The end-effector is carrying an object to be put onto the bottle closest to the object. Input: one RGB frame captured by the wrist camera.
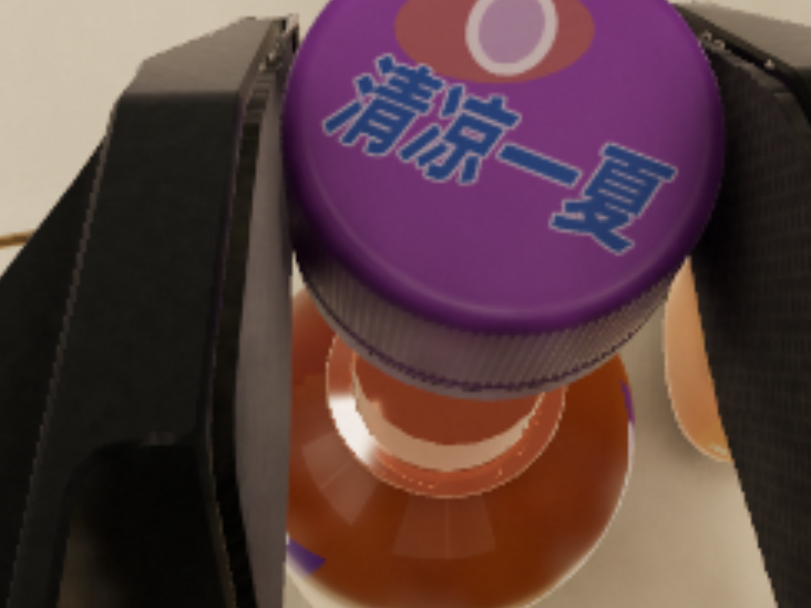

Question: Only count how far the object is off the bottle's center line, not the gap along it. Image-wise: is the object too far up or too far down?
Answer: Too far down
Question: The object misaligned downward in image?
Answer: Yes
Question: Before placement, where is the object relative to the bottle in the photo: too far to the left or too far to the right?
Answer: It's too far to the left.
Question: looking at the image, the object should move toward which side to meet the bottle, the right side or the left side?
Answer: the right side
